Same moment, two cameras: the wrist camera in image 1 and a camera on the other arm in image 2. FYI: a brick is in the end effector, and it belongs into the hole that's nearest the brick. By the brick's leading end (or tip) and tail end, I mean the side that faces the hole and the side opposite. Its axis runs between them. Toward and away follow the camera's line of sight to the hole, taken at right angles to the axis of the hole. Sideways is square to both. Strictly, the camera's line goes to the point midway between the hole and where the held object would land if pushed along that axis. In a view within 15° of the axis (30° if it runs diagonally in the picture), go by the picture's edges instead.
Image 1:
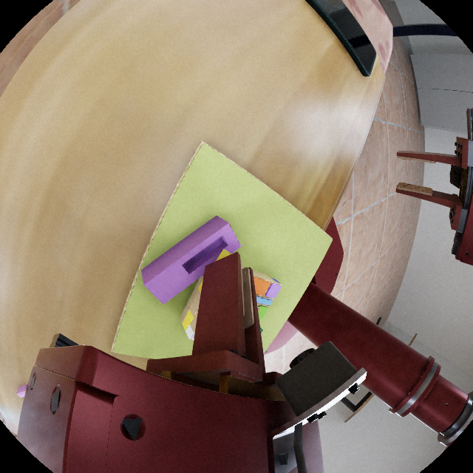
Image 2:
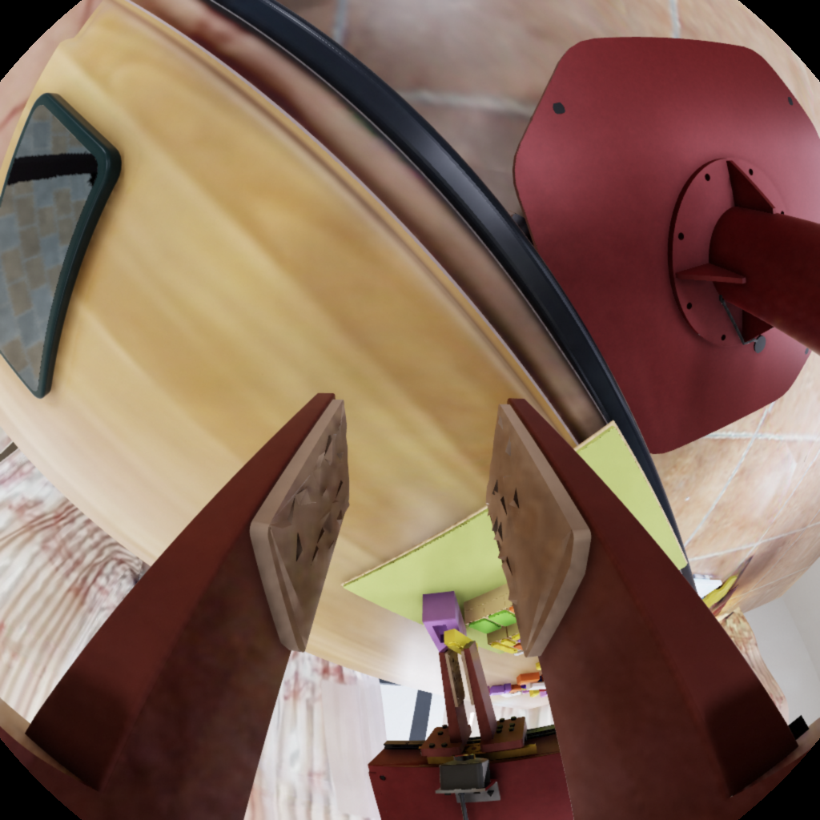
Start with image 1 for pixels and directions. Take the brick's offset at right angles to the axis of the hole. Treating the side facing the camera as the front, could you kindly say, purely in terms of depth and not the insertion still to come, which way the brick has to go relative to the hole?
Toward the front

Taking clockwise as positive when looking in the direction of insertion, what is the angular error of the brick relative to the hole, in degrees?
-22°

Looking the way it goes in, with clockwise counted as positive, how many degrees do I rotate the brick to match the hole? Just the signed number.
+22

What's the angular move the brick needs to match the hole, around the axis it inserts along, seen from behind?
22 degrees clockwise

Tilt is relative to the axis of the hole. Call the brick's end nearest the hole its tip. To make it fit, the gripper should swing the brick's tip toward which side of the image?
Right

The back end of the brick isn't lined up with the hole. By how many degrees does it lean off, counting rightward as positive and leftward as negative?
+3°
